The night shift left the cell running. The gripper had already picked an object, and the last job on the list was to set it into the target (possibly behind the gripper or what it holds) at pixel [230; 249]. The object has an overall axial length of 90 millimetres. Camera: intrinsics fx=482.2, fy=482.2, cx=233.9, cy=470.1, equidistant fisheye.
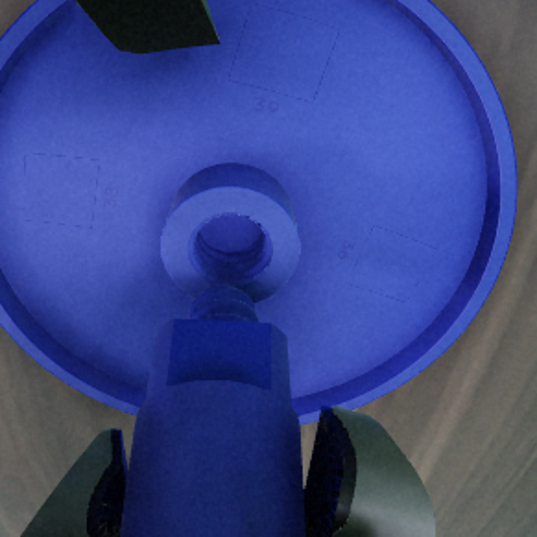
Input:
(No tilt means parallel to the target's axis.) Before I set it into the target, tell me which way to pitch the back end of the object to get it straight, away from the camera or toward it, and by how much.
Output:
Toward the camera by 9°
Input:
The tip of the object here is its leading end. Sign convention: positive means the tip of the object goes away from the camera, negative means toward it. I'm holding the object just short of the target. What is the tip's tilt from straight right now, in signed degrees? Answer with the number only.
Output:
-9
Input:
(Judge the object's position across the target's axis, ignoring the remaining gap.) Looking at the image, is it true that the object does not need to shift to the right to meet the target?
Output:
No
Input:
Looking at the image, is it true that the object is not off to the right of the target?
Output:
Yes
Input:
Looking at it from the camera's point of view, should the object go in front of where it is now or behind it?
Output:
front
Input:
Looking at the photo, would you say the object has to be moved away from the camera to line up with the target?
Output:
No
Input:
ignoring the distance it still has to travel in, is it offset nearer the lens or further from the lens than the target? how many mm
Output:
further from the lens, 17.1 mm
